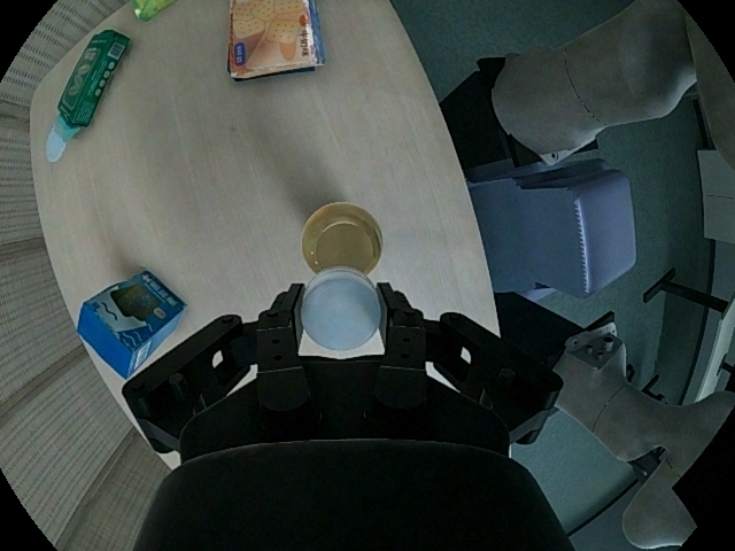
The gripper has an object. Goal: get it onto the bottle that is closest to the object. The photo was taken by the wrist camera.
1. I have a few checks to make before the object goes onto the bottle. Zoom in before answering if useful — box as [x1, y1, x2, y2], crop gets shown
[210, 190, 450, 430]
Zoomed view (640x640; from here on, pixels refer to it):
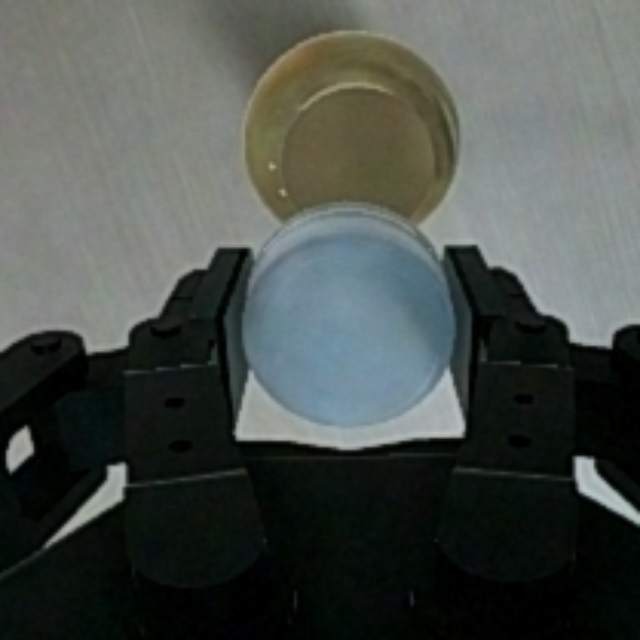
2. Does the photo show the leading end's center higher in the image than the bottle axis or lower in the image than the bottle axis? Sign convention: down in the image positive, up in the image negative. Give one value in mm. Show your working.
Leading end at (347, 297), bottle at (357, 163)
Gap along the axis ≈ 23.6 mm
Pushed straight on, it lands at (345, 266)
Its miss has a component of 102.0 px down in the image
Scale that way ≈ 4.22 px/mm
Offset = 102.0 / 4.22 = 24.2 mm
So: 24.2
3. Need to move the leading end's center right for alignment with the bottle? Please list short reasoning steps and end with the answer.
Leading end at (347, 297), bottle at (357, 163)
Gap along the axis ≈ 23.6 mm
Pushed straight on, it lands at (345, 266)
Its miss has a component of 14.6 px left
Scale that way ≈ 4.31 px/mm
Offset = 14.6 / 4.31 = 3.4 mm
So: yes
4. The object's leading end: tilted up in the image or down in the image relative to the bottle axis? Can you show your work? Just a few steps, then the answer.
Leading end at (347, 297)
20 mm back along its center line: (348, 340)
If it were straight, that would be at (350, 331)
The difference has a component of 8.3 px down in the image
At about 5.14 px/mm, that's 8.3 / 5.14 = 1.6 mm
Its rear end leans asin(1.6 / 20) = 5° that way, so its leading end points up in the image
So: up
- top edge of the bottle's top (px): (356, 86)
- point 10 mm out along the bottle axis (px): (359, 170)
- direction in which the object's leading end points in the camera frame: [-0.10, -0.30, 0.95]
